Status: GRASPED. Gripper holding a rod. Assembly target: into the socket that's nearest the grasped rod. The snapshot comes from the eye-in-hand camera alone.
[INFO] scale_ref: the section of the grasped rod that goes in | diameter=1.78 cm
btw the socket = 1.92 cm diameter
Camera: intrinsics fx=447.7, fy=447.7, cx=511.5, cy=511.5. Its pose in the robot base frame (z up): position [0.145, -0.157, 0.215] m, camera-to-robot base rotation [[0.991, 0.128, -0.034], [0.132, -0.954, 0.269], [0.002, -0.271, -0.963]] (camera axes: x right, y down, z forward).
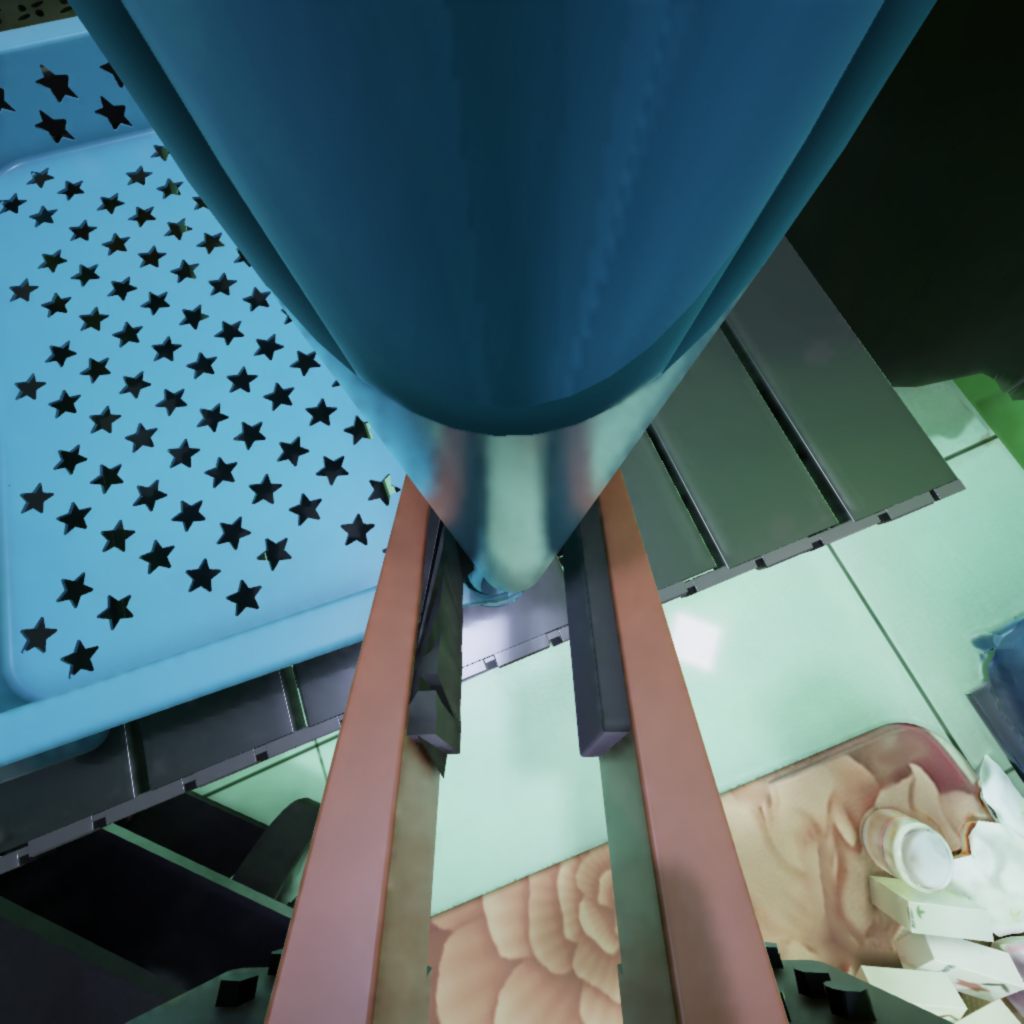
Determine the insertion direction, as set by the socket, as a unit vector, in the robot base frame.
[0.00, 0.00, -1.00]

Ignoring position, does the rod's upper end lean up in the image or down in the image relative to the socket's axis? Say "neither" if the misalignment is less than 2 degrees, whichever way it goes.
neither

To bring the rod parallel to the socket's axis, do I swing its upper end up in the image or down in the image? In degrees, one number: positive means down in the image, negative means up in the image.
-1.1

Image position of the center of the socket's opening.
(490, 558)

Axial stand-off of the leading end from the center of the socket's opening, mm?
Hard to tell from nearly end-on: about 0 to 7 mm. A side view would settle it.

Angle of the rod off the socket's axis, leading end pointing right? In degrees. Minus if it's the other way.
0.3

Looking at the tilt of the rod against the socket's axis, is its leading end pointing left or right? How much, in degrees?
right, 0.3 degrees

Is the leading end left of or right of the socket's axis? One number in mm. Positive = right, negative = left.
6

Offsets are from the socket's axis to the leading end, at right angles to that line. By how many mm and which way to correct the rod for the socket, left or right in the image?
6 mm left

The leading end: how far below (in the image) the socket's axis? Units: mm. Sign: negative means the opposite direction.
1

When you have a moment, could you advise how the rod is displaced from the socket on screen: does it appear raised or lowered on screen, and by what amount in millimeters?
Lowered, 1 mm

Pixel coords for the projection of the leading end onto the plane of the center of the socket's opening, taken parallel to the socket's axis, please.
(512, 560)

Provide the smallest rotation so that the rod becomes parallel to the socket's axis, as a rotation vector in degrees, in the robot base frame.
[-1, 0, 0]

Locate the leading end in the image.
(512, 559)

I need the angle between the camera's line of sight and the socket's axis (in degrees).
10.1 degrees

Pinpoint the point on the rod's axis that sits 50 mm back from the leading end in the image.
(511, 512)

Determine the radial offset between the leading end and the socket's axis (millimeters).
6 mm
